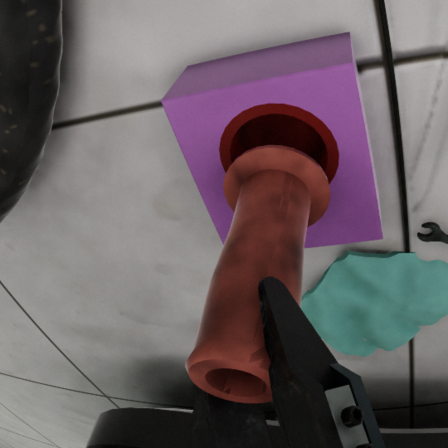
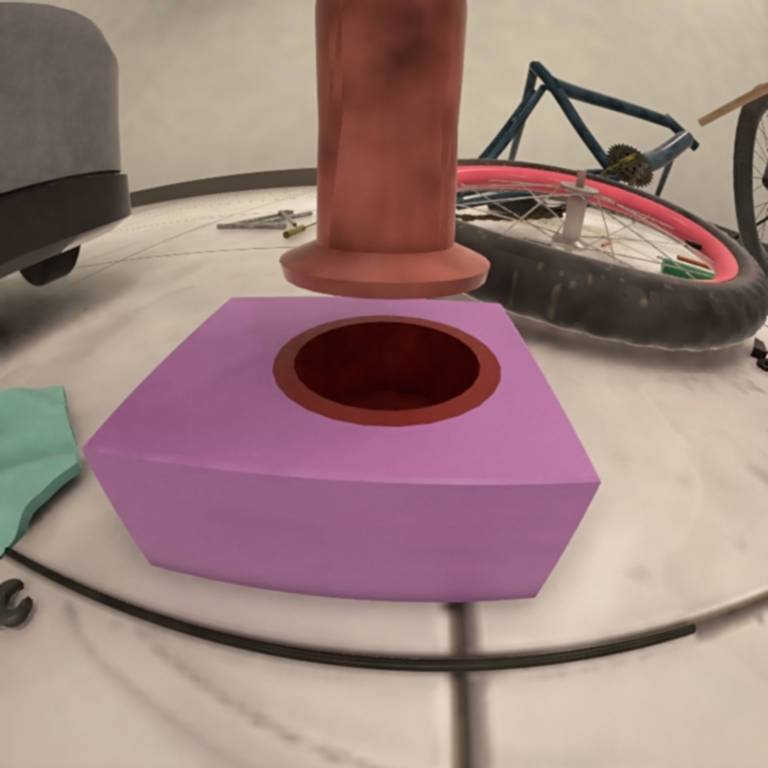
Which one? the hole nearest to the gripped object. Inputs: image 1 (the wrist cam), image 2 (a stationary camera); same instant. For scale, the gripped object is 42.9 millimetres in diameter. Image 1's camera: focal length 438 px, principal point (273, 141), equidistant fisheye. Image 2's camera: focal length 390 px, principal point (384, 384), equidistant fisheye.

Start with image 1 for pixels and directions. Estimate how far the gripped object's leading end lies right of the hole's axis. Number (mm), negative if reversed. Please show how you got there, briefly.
Leading end at (277, 188), hole at (278, 157)
Gap along the axis ≈ 22.1 mm
Pushed straight in, it lands at (283, 158)
Its miss has a component of 4.9 px right
Scale that way ≈ 2.25 px/mm
Offset = 4.9 / 2.25 = 2.2 mm
So: 2.2
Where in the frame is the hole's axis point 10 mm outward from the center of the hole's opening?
(275, 170)
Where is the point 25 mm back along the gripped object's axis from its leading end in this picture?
(268, 231)
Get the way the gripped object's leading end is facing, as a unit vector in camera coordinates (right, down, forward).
[0.13, -0.52, 0.84]
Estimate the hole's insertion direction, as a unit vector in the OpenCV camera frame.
[0.13, -0.53, 0.84]
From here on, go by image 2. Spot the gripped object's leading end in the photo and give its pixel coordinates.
(384, 267)
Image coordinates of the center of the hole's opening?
(387, 356)
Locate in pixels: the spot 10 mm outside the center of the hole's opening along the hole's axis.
(388, 317)
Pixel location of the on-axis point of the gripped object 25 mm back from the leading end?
(387, 147)
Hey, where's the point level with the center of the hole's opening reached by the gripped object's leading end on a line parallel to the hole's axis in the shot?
(382, 360)
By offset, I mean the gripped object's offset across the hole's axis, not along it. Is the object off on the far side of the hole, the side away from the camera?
No
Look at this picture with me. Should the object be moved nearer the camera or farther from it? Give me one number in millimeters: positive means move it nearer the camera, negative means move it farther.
-1.9 mm
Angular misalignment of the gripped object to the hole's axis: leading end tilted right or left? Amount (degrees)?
0 degrees
